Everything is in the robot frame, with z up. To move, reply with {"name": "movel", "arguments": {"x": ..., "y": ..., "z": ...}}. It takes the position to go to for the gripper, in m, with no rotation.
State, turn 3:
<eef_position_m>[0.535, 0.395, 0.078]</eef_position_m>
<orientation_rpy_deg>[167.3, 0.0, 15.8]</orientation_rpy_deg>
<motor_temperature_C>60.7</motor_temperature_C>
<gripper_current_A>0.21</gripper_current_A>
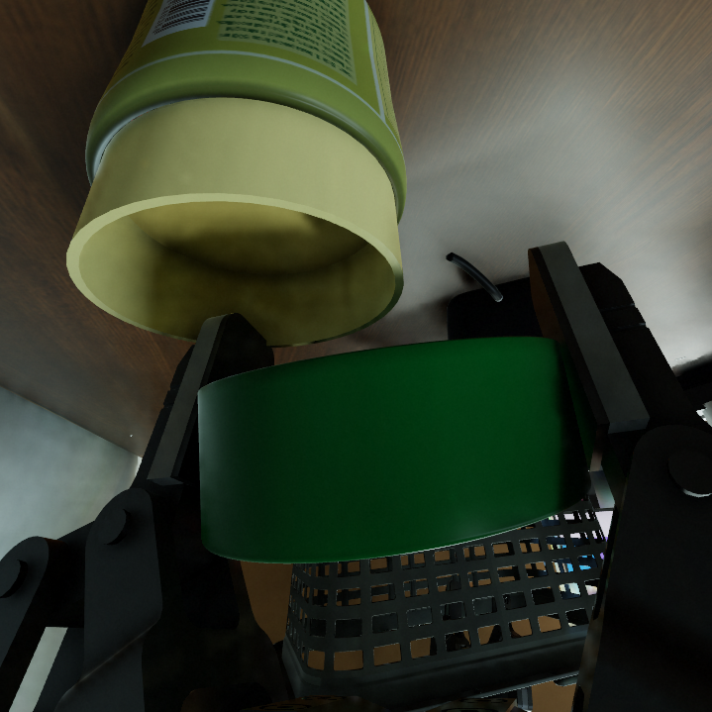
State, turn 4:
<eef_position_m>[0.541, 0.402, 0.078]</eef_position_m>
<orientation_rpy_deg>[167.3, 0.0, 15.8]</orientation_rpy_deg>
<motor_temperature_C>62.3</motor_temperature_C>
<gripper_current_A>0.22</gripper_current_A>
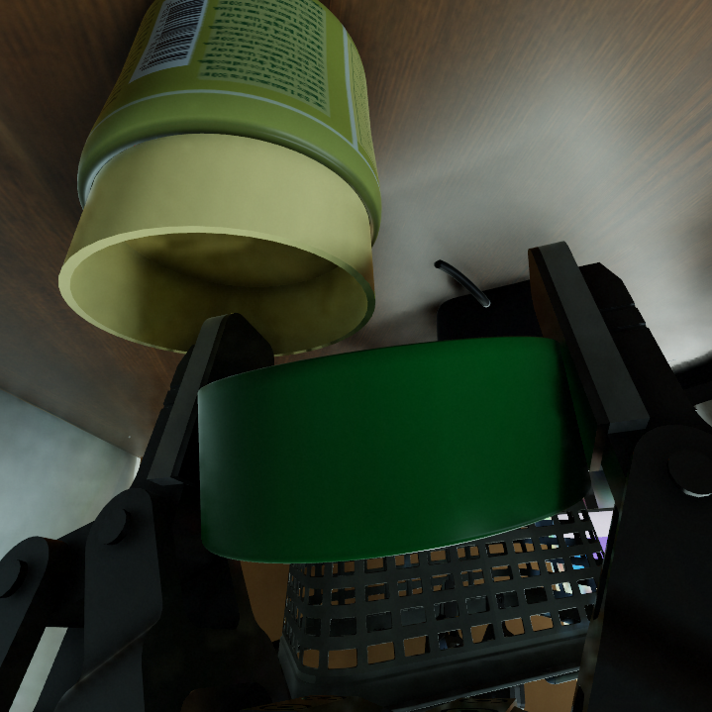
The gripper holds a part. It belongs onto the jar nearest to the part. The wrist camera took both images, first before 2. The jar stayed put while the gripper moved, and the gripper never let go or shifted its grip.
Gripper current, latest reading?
0.22 A

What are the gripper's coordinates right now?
[0.541, 0.402, 0.078]

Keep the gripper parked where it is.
{"name": "movel", "arguments": {"x": 0.541, "y": 0.402, "z": 0.078}}

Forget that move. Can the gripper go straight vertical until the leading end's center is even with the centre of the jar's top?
{"name": "movel", "arguments": {"x": 0.541, "y": 0.402, "z": 0.063}}
